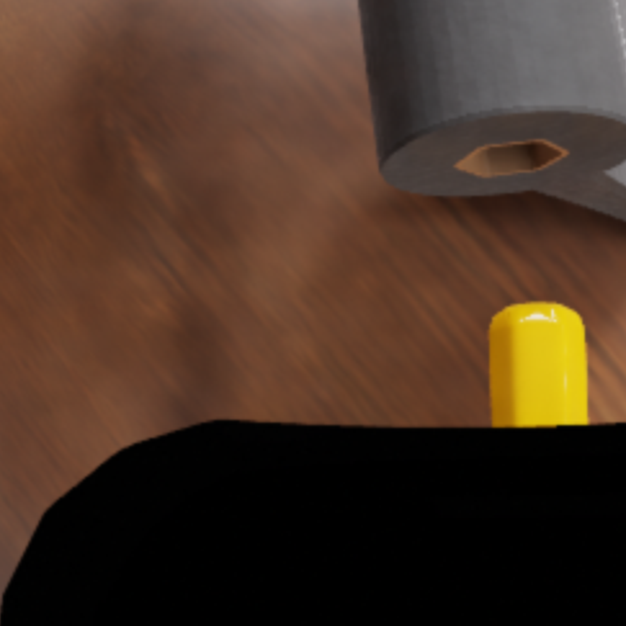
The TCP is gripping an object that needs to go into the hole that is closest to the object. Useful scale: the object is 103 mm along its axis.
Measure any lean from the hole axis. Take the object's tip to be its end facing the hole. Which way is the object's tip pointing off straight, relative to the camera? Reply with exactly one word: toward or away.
away
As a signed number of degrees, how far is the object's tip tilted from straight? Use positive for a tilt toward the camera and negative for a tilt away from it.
-3°
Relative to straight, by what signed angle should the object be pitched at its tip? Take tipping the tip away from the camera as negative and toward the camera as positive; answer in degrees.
+3°
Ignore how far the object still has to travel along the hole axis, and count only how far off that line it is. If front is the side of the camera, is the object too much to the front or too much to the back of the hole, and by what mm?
Too much to the front, 2.6 mm.
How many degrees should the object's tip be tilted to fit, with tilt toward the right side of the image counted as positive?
-6°
